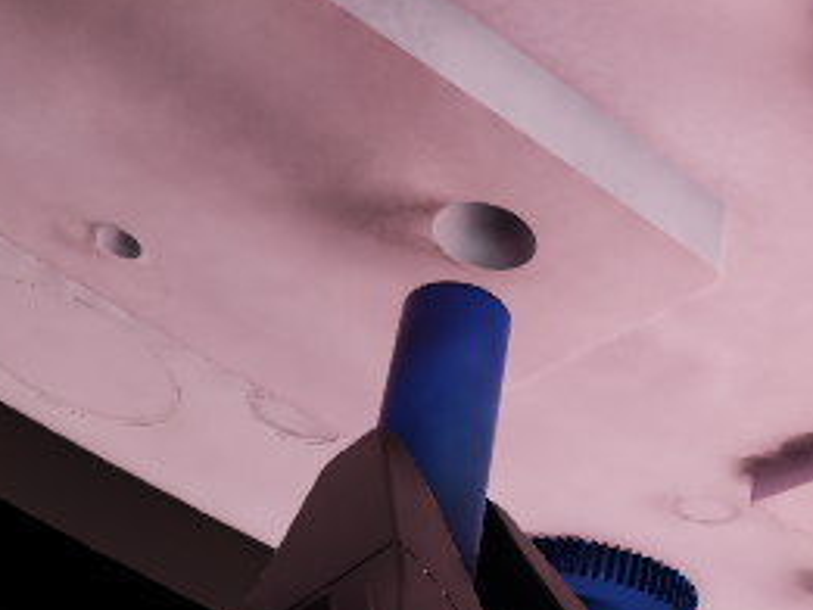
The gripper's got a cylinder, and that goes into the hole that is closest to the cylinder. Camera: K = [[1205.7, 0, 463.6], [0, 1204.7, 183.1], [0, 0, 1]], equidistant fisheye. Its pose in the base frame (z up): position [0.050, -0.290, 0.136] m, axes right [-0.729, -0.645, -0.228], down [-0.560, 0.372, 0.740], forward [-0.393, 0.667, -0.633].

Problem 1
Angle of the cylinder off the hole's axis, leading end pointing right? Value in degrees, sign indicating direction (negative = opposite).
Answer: -5

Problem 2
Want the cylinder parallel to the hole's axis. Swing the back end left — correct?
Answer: Yes

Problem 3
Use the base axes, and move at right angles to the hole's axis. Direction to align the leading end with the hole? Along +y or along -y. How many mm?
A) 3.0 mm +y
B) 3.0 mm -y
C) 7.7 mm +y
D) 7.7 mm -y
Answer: C

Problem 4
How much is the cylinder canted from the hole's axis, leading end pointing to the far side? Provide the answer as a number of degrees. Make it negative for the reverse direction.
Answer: 5

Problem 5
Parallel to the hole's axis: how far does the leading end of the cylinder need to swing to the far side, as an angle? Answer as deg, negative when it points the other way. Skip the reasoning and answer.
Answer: -5

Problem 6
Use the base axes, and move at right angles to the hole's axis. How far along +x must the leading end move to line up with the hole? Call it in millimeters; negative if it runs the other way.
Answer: -5.8

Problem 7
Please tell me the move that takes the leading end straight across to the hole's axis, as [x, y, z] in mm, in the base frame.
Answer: [-5.8, 7.7, 0.0]

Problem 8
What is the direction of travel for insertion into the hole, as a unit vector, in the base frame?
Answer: [0.00, 0.00, -1.00]

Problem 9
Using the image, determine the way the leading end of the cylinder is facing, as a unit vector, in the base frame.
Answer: [0.02, 0.11, -0.99]

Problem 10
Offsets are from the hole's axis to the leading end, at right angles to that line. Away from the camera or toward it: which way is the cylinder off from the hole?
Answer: toward

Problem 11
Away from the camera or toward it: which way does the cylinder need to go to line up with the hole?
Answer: away
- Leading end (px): (457, 314)
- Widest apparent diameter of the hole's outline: 105 px
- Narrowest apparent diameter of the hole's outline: 63 px
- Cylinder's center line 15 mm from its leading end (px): (441, 400)
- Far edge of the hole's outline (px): (475, 267)
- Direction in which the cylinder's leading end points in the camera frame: [0.13, -0.71, 0.70]
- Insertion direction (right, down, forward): [0.23, -0.74, 0.63]
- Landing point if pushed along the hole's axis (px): (489, 199)
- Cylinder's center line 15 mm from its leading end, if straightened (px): (431, 402)
